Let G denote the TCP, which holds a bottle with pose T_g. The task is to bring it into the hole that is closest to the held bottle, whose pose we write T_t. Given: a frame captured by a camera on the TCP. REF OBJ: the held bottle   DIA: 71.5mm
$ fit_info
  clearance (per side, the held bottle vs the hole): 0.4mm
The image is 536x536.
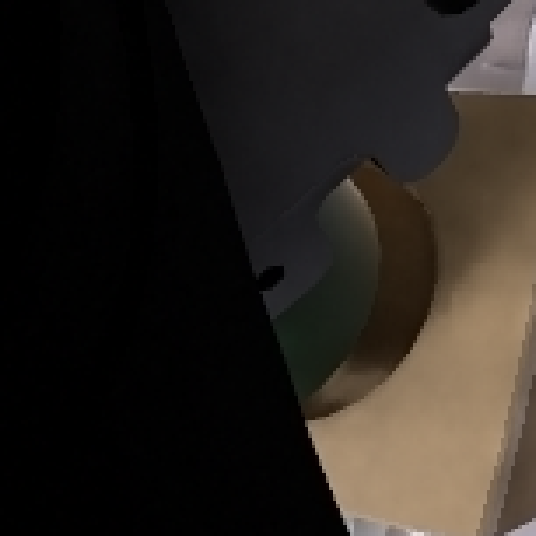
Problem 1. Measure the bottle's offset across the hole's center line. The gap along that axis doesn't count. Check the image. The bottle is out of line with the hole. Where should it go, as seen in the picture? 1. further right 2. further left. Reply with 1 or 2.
1
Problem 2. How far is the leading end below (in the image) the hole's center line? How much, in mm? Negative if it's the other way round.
4
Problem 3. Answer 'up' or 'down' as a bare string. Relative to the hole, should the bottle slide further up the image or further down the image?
up
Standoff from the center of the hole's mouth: 8 mm
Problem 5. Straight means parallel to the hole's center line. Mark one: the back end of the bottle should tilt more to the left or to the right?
right
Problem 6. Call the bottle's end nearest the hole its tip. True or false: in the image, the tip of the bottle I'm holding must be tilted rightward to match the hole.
False
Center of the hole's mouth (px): (286, 273)
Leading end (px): (234, 286)
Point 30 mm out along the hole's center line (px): (235, 229)
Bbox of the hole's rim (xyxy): [151, 136, 437, 424]
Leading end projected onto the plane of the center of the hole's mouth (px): (247, 295)
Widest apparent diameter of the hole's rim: 304 px
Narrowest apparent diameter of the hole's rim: 266 px
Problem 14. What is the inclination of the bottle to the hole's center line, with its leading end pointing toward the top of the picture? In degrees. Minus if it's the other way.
-9
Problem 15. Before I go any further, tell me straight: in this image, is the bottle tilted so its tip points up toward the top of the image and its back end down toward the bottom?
No
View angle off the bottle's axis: 41°
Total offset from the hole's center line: 11 mm
